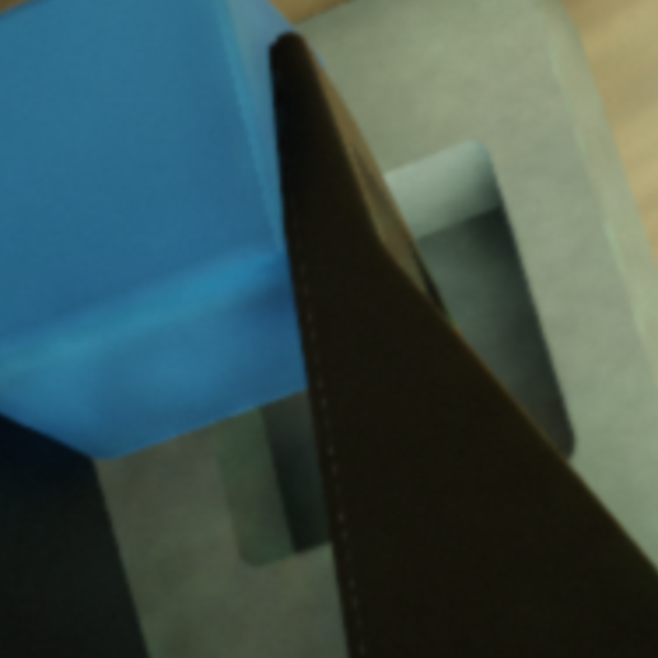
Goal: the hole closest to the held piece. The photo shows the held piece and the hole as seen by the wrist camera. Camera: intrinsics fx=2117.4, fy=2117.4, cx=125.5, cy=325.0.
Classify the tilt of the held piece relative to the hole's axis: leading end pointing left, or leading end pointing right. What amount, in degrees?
left, 1°
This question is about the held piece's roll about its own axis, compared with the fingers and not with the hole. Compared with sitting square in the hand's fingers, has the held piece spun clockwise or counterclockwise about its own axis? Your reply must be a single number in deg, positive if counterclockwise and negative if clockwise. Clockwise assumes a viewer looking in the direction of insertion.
+1
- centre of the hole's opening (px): (363, 352)
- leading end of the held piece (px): (213, 260)
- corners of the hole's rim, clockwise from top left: (172, 259), (483, 134), (581, 457), (242, 572)
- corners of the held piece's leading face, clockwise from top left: (40, 173), (325, 53), (408, 357), (101, 469)
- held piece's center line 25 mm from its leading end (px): (89, 164)
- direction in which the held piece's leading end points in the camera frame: [0.44, 0.28, 0.85]
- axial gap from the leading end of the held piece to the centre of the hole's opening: 29.2 mm
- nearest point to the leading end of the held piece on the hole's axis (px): (249, 257)
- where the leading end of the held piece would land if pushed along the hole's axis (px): (331, 353)
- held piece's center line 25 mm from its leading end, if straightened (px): (86, 158)
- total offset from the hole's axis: 3.5 mm
